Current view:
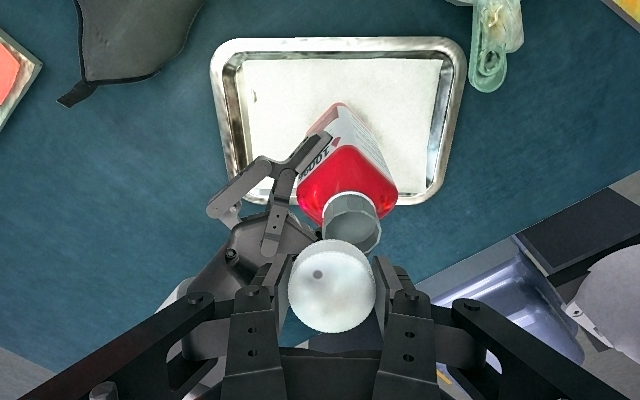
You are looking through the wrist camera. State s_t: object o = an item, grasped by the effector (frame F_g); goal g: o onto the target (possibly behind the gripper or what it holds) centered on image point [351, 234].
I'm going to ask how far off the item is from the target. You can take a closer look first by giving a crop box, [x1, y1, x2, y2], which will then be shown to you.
[220, 180, 400, 360]
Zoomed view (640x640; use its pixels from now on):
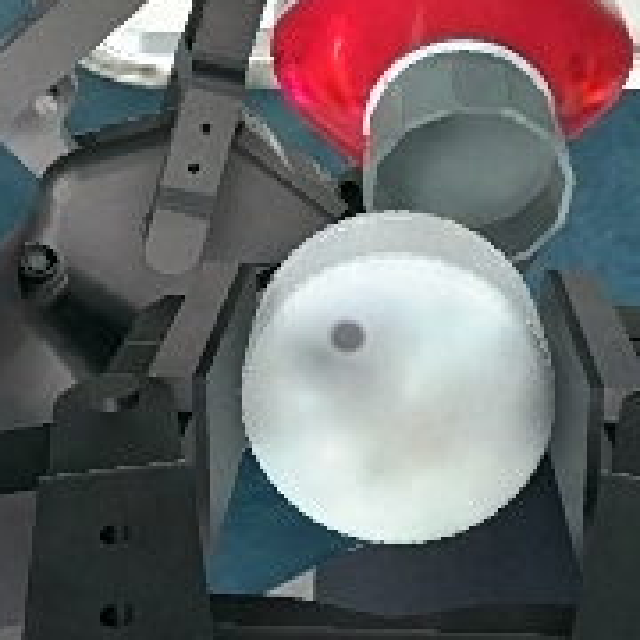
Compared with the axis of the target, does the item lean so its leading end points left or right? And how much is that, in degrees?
1° left
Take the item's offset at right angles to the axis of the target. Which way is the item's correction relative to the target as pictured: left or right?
Right
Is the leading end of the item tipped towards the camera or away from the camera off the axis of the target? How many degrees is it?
20° away
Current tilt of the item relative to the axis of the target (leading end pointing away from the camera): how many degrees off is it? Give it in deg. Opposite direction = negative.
20
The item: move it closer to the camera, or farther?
Closer
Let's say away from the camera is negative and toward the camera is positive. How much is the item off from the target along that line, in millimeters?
-1.6 mm
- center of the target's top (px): [468, 193]
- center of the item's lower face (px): [396, 345]
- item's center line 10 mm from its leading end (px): [397, 378]
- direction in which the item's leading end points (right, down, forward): [0.03, -0.19, 0.98]
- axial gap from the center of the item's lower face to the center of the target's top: 32.4 mm
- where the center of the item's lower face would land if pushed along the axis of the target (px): [394, 205]
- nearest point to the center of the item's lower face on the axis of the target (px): [484, 332]
